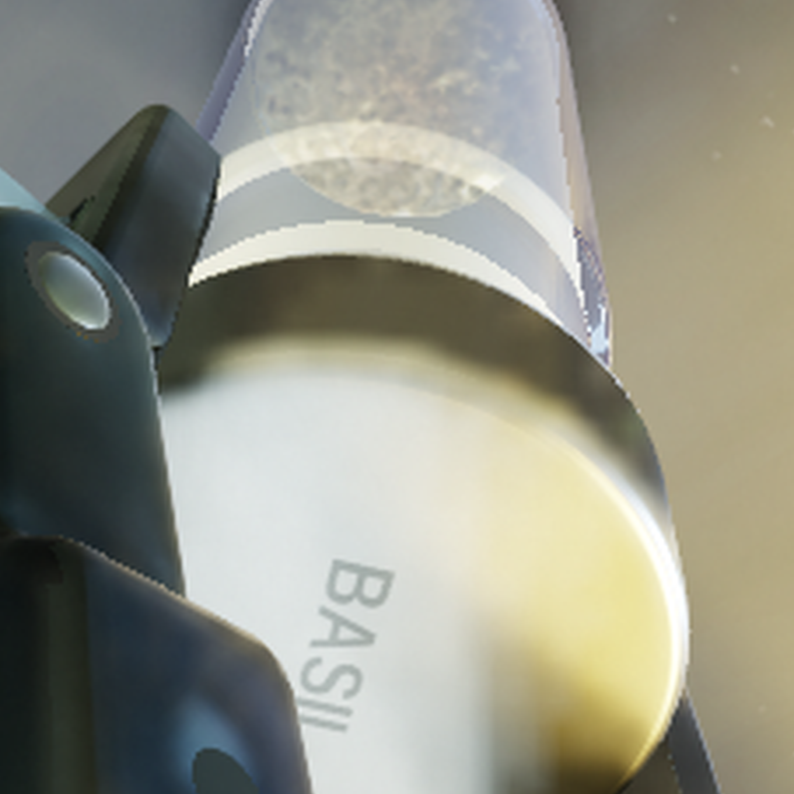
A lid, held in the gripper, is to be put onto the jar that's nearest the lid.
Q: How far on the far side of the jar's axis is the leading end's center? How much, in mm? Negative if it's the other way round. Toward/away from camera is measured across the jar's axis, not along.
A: -2.2
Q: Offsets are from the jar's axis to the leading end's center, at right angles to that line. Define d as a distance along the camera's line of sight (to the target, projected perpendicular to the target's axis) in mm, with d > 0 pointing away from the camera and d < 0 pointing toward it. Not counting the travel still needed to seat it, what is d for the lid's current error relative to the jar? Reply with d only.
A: -2.2
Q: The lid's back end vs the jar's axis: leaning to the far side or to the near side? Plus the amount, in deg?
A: Near side, 1°
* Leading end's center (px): (353, 524)
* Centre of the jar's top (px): (365, 361)
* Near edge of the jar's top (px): (392, 141)
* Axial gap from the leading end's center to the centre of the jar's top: 25.6 mm
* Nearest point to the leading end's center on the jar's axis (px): (340, 547)
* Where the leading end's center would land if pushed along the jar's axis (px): (375, 341)
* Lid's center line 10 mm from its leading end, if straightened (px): (342, 619)
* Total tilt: 1°
